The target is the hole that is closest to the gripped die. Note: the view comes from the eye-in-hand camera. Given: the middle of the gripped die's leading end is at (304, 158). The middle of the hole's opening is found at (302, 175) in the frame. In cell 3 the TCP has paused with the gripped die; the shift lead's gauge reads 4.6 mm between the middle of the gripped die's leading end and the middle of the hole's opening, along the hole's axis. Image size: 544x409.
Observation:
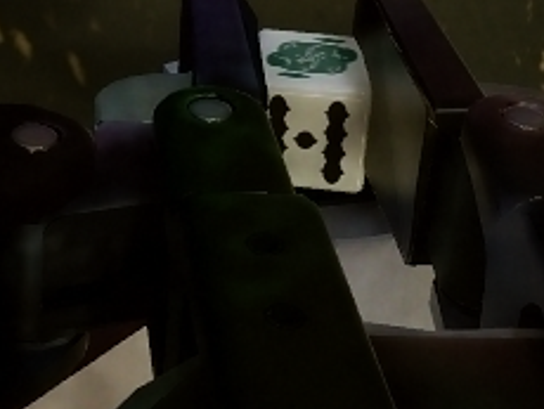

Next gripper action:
Tilt the gripped die's back end 10° away from the camera, pivoting on its leading end. Turn it 26° counterclockwise, as seen from its back end. Move the gripped die 5 mm away from the camera. Then guide it straight in.
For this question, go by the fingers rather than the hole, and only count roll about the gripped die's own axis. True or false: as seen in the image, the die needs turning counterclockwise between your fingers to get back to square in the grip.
True
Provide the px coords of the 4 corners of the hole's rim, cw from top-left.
(225, 157), (332, 148), (384, 194), (269, 206)
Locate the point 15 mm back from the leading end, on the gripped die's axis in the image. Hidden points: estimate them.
(313, 63)
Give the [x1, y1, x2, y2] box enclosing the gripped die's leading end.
[241, 122, 363, 197]
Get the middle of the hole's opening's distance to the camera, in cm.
18.3 cm
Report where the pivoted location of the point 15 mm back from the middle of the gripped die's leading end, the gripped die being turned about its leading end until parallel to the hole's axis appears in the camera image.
(311, 55)
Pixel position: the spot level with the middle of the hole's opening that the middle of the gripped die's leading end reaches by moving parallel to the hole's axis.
(302, 188)
